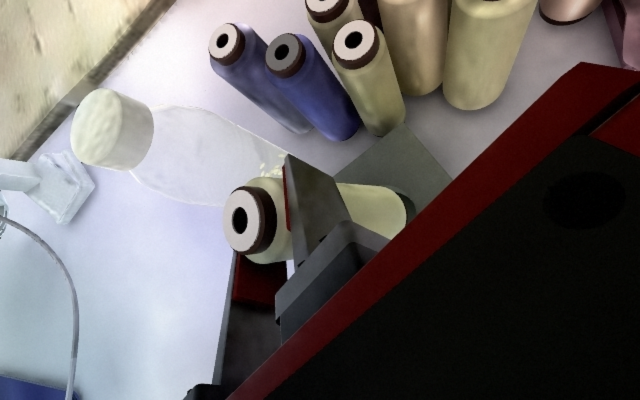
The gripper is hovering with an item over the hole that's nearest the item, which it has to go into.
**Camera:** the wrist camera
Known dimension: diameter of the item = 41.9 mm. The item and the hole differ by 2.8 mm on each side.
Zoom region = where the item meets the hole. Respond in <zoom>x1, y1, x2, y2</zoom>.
<zoom>160, 0, 480, 320</zoom>
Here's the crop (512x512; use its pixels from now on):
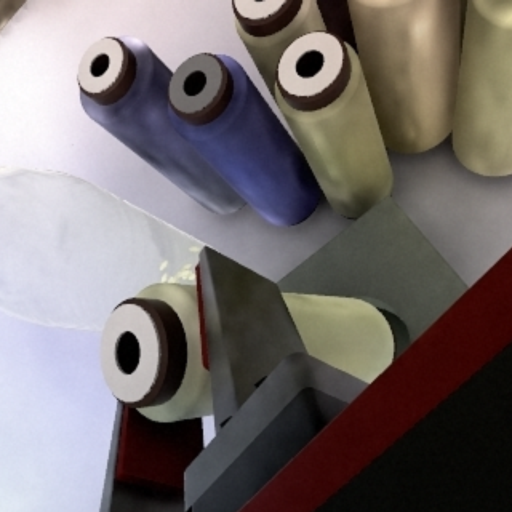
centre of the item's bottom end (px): (354, 345)
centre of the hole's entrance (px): (357, 346)
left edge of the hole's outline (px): (308, 347)
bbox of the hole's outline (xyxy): [308, 296, 410, 397]
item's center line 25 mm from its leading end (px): (326, 346)
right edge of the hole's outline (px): (411, 344)
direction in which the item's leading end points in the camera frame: [0.63, 0.03, 0.77]
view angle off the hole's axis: 10 deg
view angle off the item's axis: 27 deg
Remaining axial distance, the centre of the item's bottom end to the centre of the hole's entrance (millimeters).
Unclear when looking along the axis: roughly 0 to 15 mm. A look from the side would settle it.
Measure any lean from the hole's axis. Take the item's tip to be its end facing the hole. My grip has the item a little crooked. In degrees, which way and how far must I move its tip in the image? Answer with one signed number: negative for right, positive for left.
17°
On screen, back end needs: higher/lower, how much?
Higher, 4°
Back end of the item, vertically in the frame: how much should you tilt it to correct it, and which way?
4°, up
